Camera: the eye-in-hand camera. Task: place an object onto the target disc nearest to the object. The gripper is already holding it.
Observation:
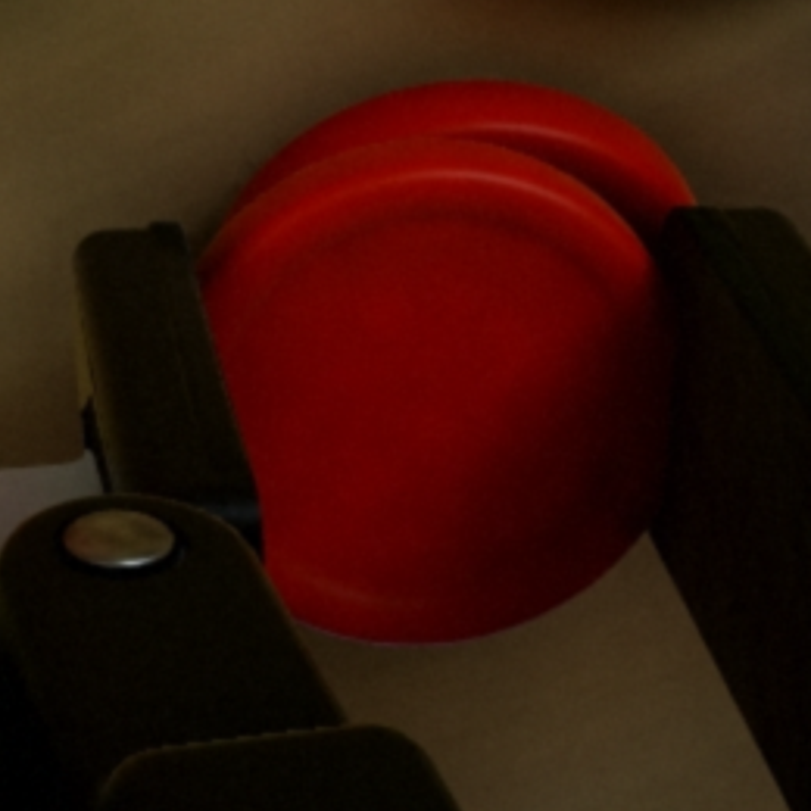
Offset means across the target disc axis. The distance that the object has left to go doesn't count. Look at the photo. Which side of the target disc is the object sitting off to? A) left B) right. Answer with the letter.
A
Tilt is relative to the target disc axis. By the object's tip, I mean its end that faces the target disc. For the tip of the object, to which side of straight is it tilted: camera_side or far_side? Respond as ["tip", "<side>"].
["tip", "far_side"]
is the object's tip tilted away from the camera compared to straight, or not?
yes
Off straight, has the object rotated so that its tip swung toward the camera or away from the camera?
Away from the camera
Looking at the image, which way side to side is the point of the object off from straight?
Left
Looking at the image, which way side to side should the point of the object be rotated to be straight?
Right
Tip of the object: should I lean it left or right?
Right.
